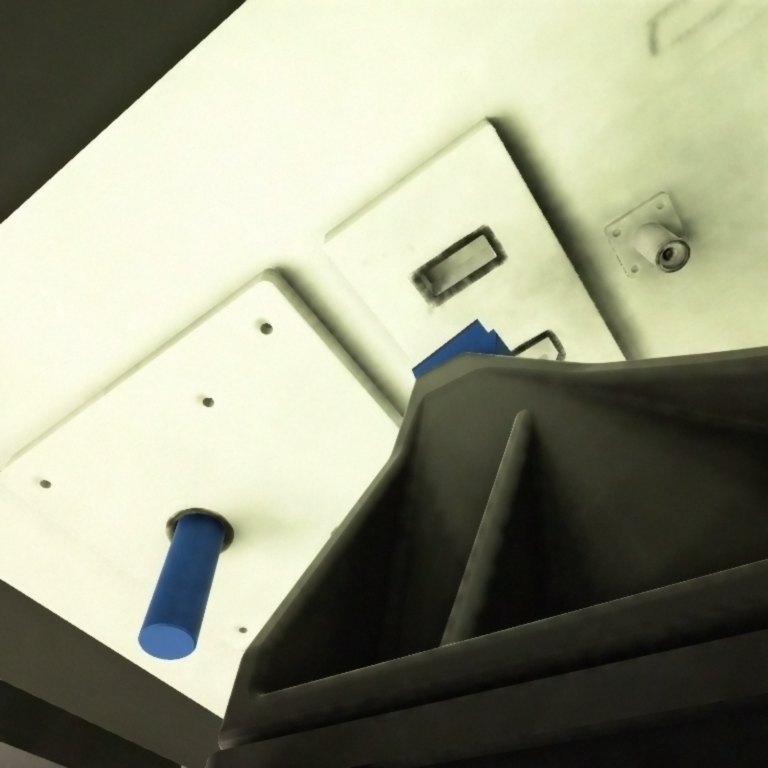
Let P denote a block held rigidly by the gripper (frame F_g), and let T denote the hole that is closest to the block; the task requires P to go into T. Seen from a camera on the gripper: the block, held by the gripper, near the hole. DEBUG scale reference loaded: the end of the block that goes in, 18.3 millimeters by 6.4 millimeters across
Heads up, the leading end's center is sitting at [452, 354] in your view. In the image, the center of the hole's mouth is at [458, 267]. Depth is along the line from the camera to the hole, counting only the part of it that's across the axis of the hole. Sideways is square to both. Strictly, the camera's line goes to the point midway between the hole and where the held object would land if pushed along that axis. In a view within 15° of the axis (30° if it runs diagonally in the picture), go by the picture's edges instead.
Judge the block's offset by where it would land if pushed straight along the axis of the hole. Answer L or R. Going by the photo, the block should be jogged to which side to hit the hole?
R
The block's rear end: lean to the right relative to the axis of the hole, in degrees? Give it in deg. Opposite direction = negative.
7
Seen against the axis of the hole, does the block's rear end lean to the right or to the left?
right
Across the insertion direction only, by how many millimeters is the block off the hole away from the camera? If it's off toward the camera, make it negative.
+7 mm
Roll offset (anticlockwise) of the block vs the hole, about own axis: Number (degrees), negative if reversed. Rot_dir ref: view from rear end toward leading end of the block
3
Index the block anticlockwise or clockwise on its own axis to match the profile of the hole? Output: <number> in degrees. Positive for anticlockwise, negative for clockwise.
-3
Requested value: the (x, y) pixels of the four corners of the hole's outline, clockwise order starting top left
[418, 276], [483, 233], [498, 257], [434, 298]
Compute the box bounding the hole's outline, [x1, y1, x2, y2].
[418, 233, 498, 298]
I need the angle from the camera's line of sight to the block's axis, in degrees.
28
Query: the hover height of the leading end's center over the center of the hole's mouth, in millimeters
30
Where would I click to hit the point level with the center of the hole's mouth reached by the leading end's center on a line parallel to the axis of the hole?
[437, 300]
